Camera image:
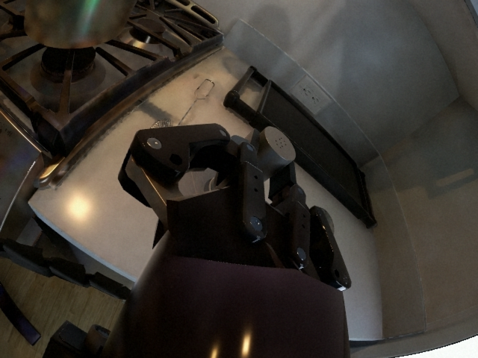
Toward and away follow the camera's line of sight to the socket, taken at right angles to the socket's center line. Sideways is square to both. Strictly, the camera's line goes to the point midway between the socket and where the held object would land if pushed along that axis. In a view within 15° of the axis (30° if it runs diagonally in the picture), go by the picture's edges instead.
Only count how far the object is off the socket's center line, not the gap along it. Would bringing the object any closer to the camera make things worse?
No
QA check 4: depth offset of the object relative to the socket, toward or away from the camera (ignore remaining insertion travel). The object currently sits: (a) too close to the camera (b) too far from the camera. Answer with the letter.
b
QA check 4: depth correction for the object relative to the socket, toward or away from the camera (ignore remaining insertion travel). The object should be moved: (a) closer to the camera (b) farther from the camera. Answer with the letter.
a
